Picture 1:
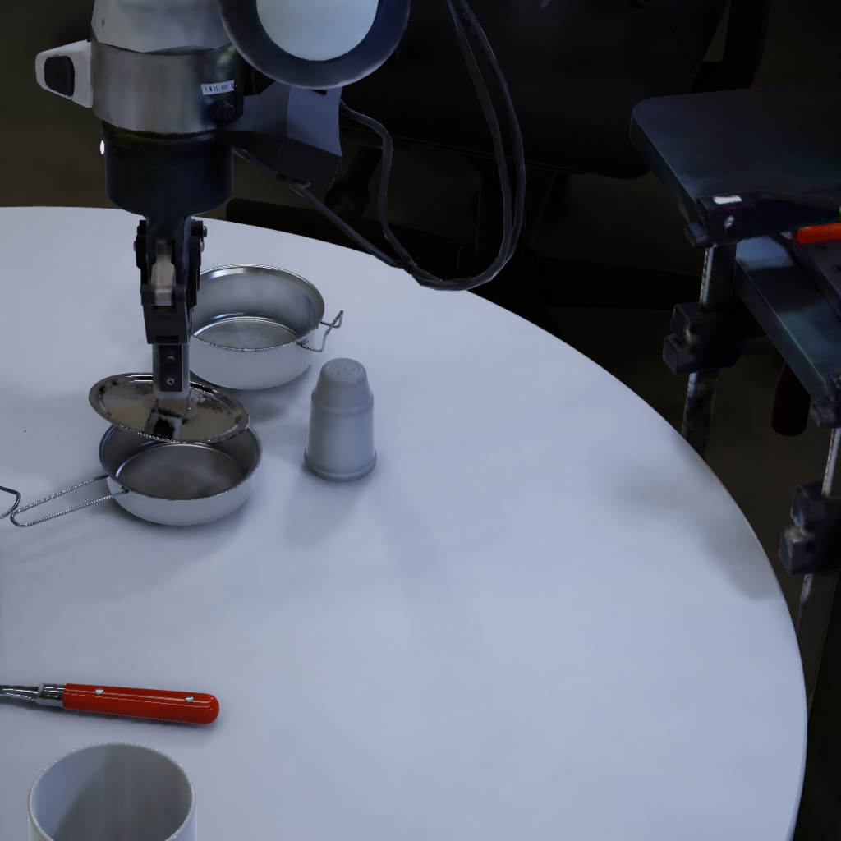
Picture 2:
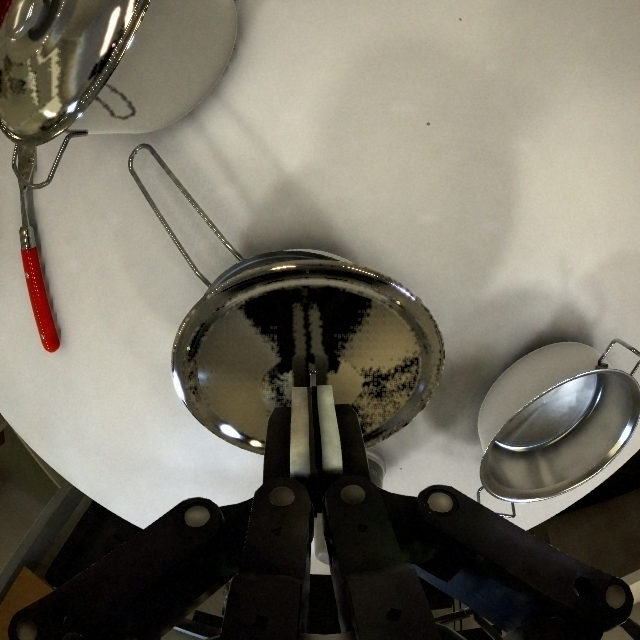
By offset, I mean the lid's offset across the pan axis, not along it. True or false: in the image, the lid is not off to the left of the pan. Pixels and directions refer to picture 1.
False
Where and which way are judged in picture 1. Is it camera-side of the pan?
No.
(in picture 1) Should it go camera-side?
Yes.
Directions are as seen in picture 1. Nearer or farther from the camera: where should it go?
nearer
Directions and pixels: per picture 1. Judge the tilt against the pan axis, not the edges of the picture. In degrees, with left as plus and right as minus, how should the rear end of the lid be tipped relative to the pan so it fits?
+9.4°
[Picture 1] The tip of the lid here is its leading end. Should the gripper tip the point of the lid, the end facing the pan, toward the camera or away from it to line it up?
Away from it
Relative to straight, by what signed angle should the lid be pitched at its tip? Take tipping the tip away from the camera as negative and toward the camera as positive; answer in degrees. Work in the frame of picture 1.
-12.2°
